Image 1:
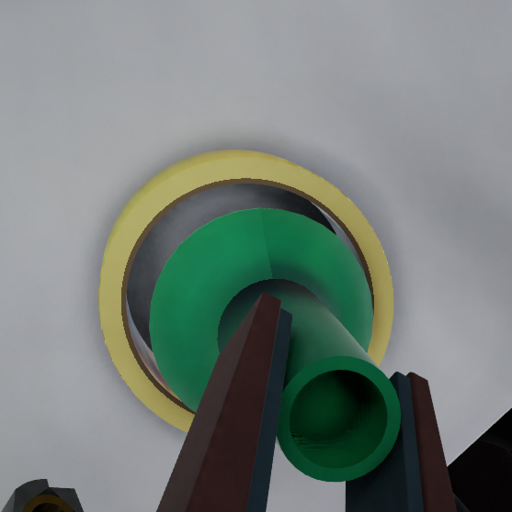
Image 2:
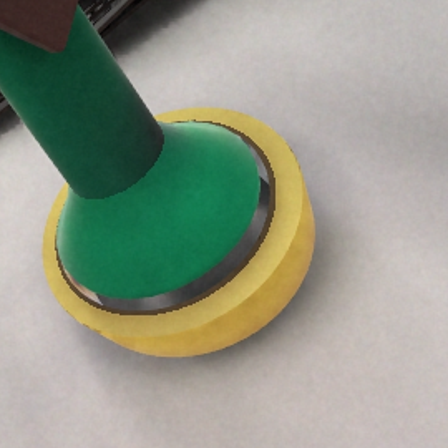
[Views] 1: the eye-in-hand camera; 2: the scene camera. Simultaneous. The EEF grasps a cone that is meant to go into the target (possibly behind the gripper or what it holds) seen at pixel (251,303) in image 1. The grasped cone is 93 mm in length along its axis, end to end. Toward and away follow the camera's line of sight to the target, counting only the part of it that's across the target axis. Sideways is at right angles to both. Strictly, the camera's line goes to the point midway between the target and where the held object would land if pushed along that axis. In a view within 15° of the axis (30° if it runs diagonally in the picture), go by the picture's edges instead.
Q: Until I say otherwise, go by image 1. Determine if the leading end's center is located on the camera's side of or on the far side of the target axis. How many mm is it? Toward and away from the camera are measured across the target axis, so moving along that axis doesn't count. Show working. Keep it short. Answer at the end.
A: Image 1: leading end at (261, 319), target at (251, 303)
Image 2: leading end at (147, 204), target at (148, 206)
Let g be the gap along the axis, d the offset away from image 1's camera, and s the offset to the right in image 1
s ≈ 0.6 mm
In image 1 it looks 5.8 mm out along the axis: 0.26 g + 0.97 d - 0.01 s = 5.8
In image 2 it looks 0.7 mm out along the axis: 0.7 g - 0.7 d - 0.13 s = 0.7
Solving: g = 5.6 mm, d = 4.5 mm
Answer: far side, 4.5 mm

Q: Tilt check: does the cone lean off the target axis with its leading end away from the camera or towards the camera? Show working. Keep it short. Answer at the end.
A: If it were straight, the cone would be seen about 16° from end-on
It's seen about 15° from end-on
Its back end leans 16 - 15 = 1° towards the camera, so its leading end points away from the camera
Answer: away

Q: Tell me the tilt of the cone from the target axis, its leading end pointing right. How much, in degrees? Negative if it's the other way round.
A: -2
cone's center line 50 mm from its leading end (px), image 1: (291, 362)
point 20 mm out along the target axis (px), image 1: (259, 319)
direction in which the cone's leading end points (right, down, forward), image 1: [-0.12, -0.04, 0.99]
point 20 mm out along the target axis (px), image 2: (121, 172)
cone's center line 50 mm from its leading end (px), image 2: (65, 92)
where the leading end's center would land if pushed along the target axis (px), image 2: (154, 214)
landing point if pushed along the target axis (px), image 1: (259, 314)
